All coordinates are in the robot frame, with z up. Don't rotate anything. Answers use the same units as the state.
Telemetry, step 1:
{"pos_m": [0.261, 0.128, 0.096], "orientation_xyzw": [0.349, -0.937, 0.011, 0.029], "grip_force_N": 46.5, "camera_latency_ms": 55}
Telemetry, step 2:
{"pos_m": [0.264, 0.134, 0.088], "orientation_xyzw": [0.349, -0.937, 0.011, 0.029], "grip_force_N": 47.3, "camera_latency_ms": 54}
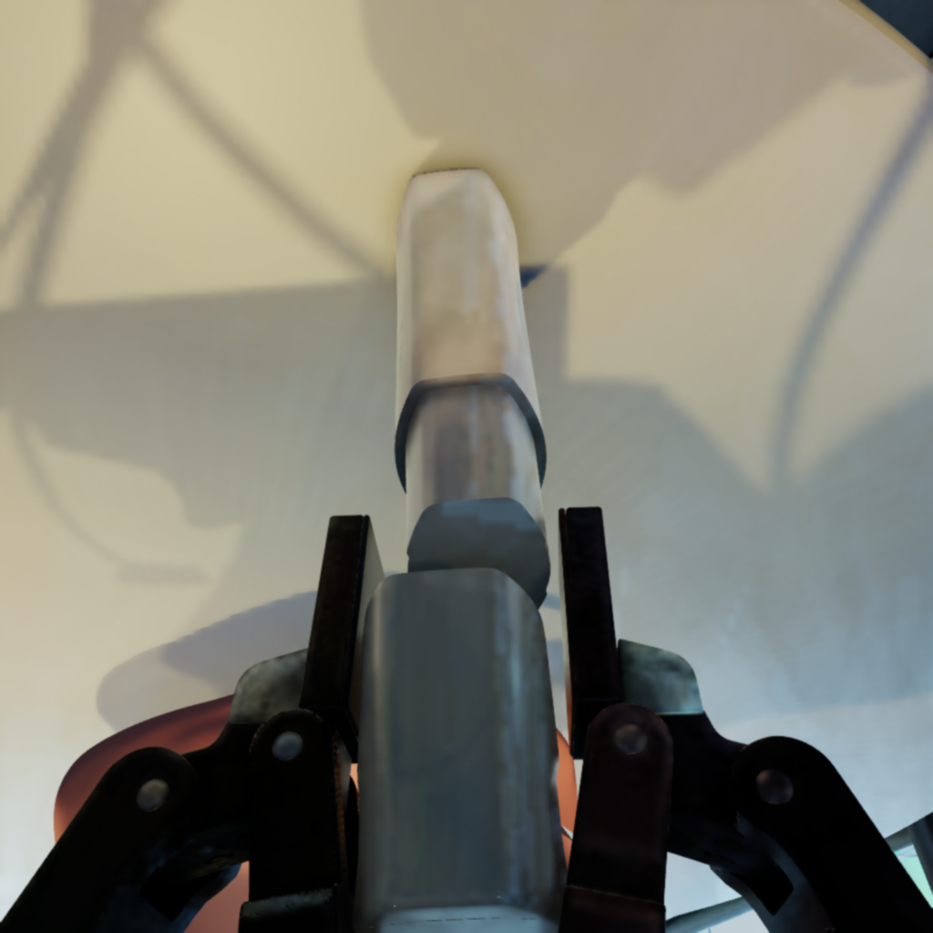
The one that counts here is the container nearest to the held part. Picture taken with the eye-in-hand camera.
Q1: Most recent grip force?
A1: 47.3 N

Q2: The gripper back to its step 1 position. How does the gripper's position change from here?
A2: [-0.003, -0.006, 0.008]
